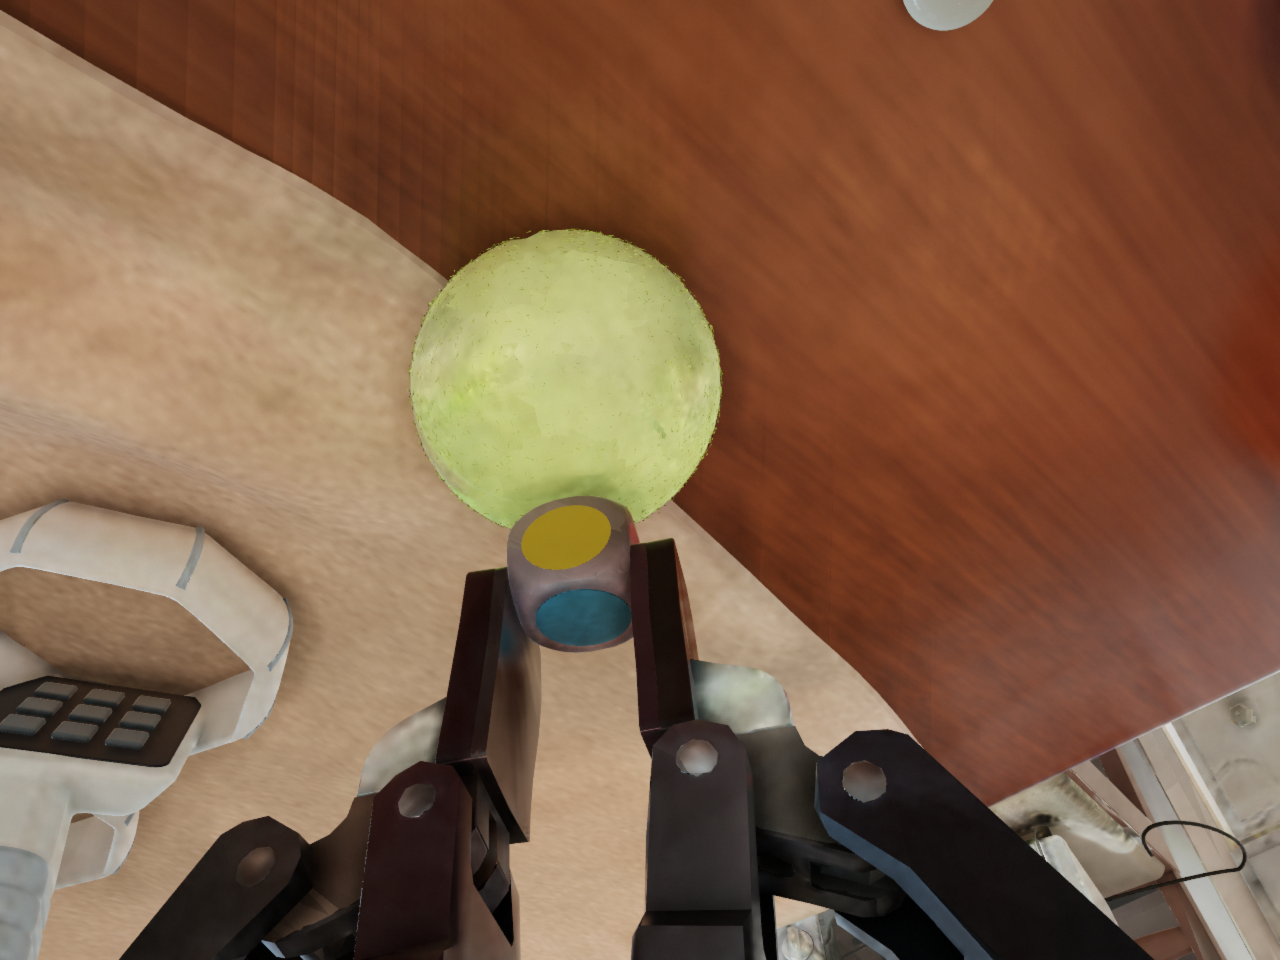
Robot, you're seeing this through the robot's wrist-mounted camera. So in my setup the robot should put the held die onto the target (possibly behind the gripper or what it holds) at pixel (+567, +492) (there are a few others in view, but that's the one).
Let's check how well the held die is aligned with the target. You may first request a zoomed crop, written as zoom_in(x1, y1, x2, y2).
zoom_in(380, 360, 680, 660)
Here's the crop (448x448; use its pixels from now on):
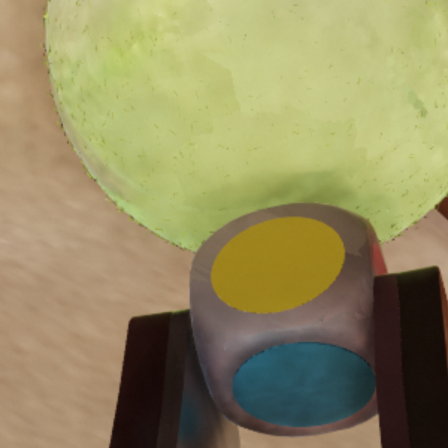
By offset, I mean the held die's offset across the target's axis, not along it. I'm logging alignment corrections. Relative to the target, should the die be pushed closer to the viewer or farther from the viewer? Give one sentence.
It should be pushed farther from the viewer.
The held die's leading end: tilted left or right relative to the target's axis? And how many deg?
0 deg
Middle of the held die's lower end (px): (297, 259)
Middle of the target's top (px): (279, 197)
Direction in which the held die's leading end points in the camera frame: [-0.06, -0.67, 0.74]
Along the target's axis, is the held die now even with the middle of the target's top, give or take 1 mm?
No
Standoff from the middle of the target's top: 0.0134 m
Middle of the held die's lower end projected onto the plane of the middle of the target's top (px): (296, 182)
